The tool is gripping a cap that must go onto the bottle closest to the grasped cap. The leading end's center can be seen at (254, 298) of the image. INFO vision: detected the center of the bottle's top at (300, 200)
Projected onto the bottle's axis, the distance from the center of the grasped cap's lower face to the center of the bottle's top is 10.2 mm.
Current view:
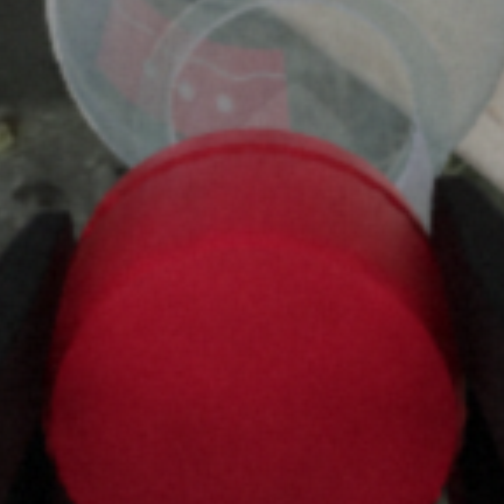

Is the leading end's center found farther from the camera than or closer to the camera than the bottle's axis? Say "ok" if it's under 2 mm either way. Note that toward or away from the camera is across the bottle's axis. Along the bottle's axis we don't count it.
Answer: farther
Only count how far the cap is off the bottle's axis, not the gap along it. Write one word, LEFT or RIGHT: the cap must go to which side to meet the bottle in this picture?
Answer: RIGHT
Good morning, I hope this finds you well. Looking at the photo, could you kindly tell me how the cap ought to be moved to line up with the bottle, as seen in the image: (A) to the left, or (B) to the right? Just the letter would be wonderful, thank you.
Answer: B
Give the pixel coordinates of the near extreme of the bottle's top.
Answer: (294, 74)
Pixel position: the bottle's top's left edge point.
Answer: (163, 207)
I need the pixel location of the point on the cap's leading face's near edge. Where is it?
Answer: (244, 126)
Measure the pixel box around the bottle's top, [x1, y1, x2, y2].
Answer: [165, 75, 436, 316]
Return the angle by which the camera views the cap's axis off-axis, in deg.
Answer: 31 degrees
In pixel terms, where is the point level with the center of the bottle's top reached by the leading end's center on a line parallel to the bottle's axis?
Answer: (253, 236)
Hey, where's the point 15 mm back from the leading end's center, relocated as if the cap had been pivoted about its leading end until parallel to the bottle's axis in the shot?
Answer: (256, 411)
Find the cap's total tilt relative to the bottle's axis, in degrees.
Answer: 2 degrees
